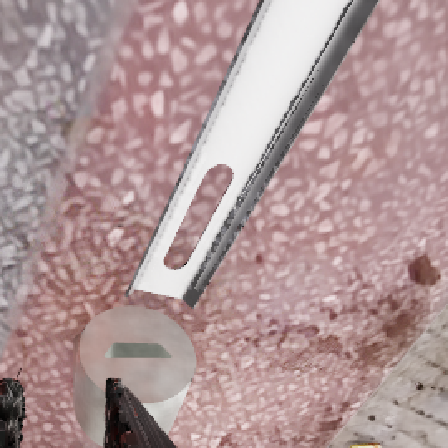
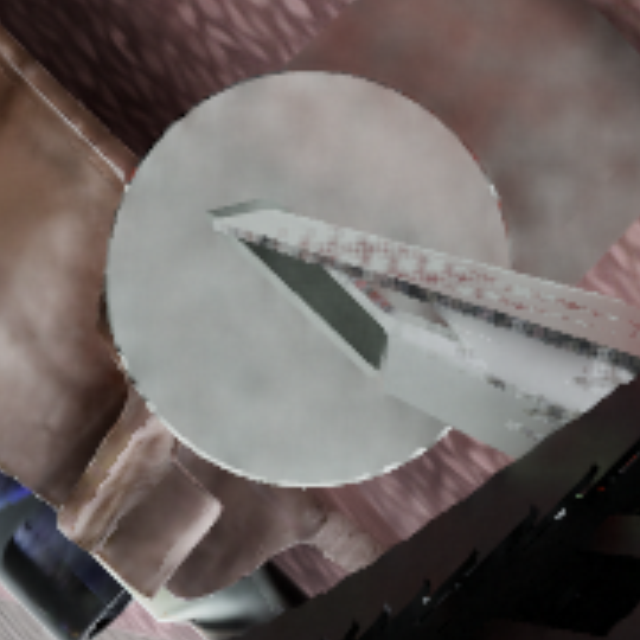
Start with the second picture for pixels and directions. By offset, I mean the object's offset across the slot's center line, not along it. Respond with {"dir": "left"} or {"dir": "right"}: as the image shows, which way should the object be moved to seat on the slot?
{"dir": "left"}
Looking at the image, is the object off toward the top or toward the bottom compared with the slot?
It's off toward the bottom of the image.
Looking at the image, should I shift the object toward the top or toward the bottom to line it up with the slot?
Shift it toward the top of the image.
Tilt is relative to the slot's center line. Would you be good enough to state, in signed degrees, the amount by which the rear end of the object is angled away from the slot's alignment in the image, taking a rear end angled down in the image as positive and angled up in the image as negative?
+4°
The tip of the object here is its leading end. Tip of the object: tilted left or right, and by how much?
Left by 13°
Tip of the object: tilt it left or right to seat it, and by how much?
Right by 13°
